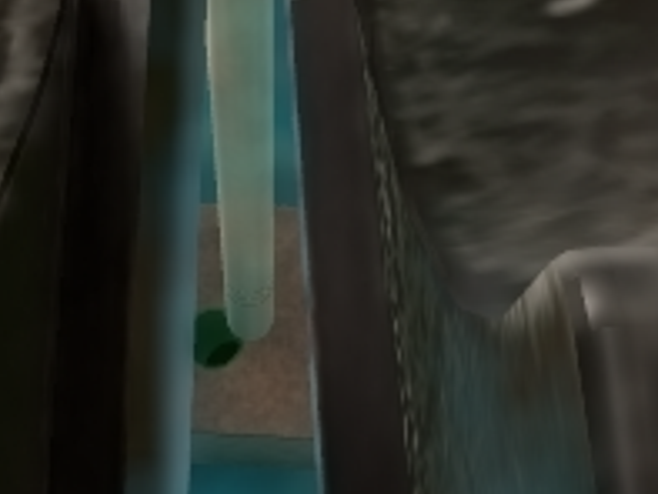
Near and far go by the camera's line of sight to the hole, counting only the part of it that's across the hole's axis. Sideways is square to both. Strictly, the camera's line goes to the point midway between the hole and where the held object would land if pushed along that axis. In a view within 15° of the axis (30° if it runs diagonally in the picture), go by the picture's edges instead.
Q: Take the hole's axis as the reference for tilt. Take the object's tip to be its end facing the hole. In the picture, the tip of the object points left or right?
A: left

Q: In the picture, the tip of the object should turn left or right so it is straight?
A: right

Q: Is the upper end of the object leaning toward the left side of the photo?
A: No

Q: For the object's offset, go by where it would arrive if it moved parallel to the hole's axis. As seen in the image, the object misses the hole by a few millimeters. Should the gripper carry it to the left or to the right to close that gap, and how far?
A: To the left, 5.0 mm

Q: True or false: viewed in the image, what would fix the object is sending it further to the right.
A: False

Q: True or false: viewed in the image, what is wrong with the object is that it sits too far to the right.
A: True

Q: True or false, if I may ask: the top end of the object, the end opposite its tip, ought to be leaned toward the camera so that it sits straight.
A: False

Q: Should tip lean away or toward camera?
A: toward
